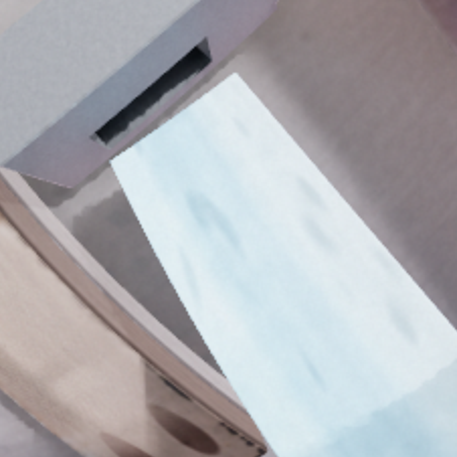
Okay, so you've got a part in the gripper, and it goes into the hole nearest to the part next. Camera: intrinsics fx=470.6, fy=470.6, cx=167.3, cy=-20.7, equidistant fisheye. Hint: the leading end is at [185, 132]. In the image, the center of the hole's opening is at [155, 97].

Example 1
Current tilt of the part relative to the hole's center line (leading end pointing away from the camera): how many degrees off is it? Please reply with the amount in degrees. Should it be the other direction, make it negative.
20
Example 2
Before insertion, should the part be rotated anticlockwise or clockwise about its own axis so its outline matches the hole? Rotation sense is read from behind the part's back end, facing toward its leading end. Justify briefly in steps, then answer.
Across its leading end, its midline runs from [125, 173] to [245, 88]
Matched to the hole, that would run from [123, 171] to [246, 91]
So it's rolled about 4° anticlockwise
Answer: Clockwise
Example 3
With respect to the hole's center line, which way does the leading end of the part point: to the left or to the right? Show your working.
Leading end at [185, 132]
50 mm back along its center line: [281, 273]
If it were straight, that would be at [306, 256]
The difference has a component of 27.5 px to the left
At about 3.96 px/mm, that's 27.5 / 3.96 = 6.9 mm
Its back end leans asin(6.9 / 50) = 8° that way, so its leading end points to the right
Answer: Right
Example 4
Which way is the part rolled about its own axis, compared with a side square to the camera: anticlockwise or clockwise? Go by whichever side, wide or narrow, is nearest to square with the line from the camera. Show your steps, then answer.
Across its leading end, its midline runs from [125, 173] to [245, 88]
Square to the camera, that would run from [122, 170] to [247, 91]
So it's rolled about 5° anticlockwise
Answer: Anticlockwise
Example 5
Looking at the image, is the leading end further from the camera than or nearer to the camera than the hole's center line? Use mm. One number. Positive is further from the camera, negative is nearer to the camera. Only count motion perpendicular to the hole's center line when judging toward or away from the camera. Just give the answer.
-0.3
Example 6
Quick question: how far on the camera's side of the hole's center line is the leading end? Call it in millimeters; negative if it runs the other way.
0.3
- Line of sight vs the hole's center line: 71°
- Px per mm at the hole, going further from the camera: 1.1
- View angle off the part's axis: 57°
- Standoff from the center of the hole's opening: 14.4 mm
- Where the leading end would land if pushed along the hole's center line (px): [154, 97]
